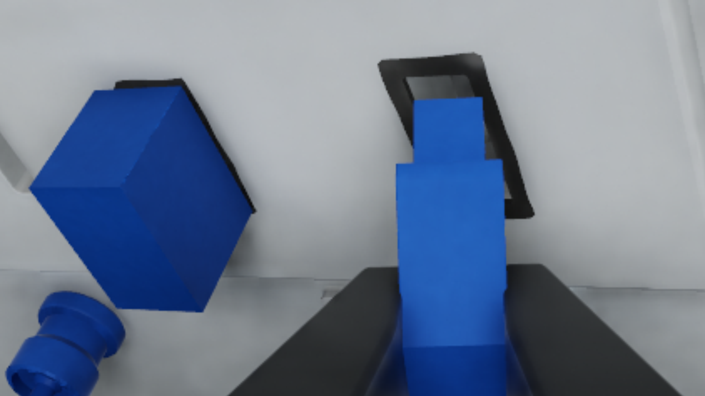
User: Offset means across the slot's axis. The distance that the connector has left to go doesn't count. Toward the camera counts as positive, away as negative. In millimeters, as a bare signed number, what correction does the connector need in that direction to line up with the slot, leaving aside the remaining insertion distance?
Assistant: -2.7
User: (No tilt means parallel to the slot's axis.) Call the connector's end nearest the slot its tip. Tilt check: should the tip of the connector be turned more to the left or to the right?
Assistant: right
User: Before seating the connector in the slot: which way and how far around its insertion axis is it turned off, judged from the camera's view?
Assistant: clockwise 15°
